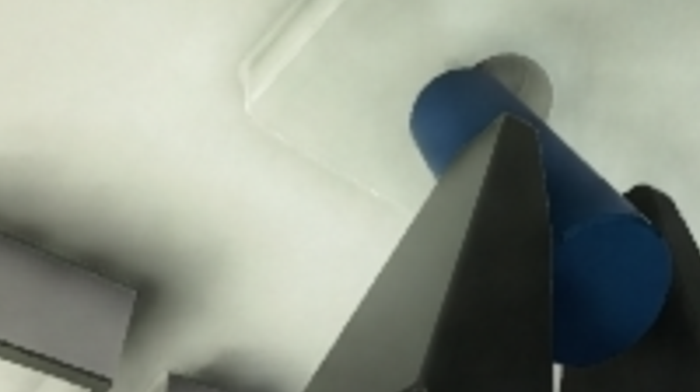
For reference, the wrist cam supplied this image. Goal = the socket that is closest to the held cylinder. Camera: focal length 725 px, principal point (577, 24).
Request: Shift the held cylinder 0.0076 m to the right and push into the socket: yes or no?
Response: No. Swing the held cylinder's tail end 3° to the left and 4° toward the bottom of the picture, pivoting on its leading end. Then make that move, and push it straight in.
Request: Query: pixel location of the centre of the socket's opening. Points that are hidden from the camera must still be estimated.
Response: (503, 103)
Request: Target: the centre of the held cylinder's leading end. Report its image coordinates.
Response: (461, 116)
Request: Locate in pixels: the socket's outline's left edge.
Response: (452, 111)
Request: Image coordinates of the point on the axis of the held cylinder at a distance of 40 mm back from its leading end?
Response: (563, 246)
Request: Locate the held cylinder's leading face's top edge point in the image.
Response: (457, 66)
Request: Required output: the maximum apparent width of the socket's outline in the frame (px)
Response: 105 px
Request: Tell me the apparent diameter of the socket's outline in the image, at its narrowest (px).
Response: 91 px
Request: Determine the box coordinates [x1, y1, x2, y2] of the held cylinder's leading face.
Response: [409, 66, 510, 165]
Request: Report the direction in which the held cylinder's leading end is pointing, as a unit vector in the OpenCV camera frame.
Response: [-0.41, -0.23, 0.88]
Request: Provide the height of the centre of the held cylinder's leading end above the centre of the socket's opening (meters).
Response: 0.0028 m
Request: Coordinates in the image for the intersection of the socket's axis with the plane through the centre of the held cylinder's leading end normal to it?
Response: (508, 110)
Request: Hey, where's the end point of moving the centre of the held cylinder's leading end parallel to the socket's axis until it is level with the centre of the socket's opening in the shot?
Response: (457, 109)
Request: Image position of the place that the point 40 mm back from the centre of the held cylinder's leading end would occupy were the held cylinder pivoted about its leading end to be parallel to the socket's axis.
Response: (547, 272)
